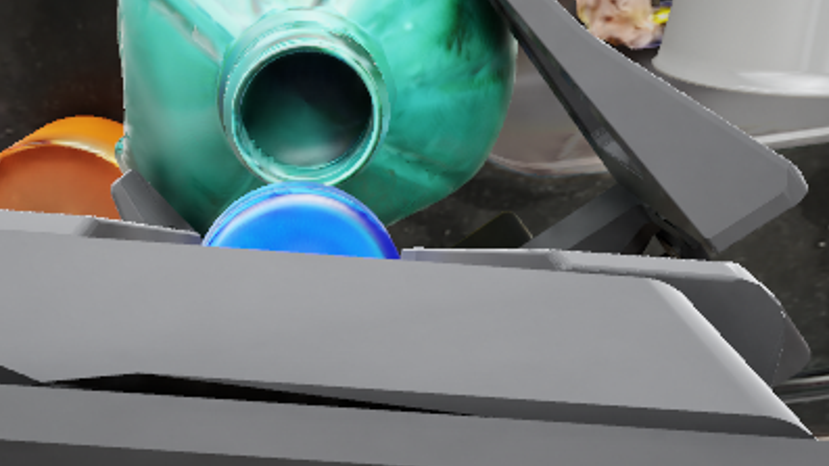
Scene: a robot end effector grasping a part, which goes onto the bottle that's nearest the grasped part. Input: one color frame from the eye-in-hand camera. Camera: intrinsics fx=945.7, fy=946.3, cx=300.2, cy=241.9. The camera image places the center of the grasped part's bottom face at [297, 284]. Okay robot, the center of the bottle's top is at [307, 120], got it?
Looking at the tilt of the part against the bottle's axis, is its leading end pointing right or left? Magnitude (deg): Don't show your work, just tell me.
2° left

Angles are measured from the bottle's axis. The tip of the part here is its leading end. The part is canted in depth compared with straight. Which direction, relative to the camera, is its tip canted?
Away from the camera

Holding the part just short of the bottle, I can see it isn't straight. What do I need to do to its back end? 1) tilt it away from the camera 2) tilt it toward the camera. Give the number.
1

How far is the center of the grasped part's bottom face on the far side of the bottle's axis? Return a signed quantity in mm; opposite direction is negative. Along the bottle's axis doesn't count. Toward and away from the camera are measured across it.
24.4

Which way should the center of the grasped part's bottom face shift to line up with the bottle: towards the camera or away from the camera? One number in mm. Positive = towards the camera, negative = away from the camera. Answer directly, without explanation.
24.4

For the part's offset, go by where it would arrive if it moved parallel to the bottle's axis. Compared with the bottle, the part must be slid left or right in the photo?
Right

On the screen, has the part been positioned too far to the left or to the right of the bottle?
It has been positioned too far to the left.
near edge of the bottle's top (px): [304, 42]
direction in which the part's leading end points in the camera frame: [-0.03, -0.05, 1.00]

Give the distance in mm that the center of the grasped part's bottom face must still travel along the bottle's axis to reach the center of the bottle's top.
Hard to tell from nearly end-on: about 11 to 29 mm. A side view would help.
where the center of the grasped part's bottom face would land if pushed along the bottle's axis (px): [296, 249]
